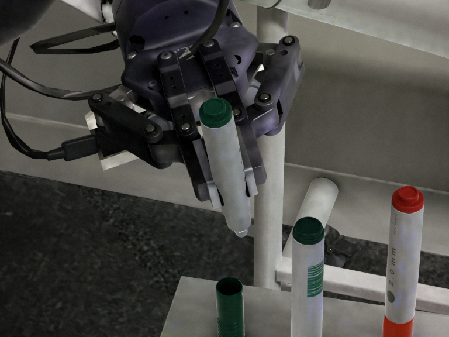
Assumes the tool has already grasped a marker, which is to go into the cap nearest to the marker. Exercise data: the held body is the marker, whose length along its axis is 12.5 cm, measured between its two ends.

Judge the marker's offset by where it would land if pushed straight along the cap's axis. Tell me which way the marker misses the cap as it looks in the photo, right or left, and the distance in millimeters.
Right, 7.9 millimeters
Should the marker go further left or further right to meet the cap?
left
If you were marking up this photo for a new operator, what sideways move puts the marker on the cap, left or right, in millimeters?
Left, 7.9 mm
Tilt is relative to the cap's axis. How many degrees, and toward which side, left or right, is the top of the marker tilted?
6 degrees, left
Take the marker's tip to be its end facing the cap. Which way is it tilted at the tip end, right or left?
right
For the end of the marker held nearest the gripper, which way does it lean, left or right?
left
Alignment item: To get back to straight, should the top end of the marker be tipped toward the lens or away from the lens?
The top end should be tipped 14° away from the lens.
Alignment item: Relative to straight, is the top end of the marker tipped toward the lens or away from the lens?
The top end is tipped 14° toward the lens.
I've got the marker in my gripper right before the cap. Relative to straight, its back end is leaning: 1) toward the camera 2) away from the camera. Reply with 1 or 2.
1
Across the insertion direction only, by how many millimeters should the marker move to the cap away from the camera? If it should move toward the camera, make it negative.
-6.0 mm
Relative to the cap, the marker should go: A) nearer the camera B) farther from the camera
A
